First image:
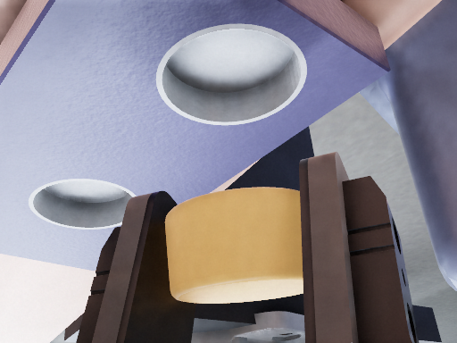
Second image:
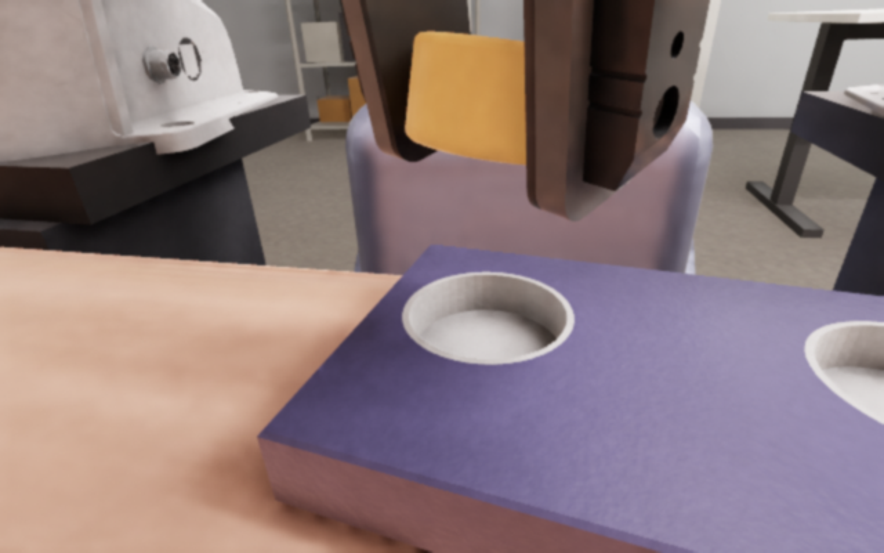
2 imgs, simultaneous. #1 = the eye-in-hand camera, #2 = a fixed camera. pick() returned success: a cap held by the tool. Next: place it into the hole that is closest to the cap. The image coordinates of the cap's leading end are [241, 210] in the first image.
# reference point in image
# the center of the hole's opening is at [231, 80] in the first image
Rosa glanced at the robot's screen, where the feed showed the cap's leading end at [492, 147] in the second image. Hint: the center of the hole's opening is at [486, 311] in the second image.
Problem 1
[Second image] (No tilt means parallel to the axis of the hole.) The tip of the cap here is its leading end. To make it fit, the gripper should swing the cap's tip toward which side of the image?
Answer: Right

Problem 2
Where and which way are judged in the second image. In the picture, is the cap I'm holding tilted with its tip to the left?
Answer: Yes

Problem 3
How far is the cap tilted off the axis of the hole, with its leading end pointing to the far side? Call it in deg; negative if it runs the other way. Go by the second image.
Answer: -5
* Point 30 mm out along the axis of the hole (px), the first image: [243, 193]
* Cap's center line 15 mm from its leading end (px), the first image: [249, 285]
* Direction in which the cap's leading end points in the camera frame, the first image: [-0.09, -0.93, 0.35]
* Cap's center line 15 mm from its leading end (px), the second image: [508, 53]
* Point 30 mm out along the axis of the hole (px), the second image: [488, 168]
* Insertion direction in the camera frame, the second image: [0.04, 0.88, 0.47]
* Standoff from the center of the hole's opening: 33.7 mm
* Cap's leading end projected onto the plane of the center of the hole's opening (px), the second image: [490, 311]
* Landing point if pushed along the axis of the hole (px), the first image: [229, 82]
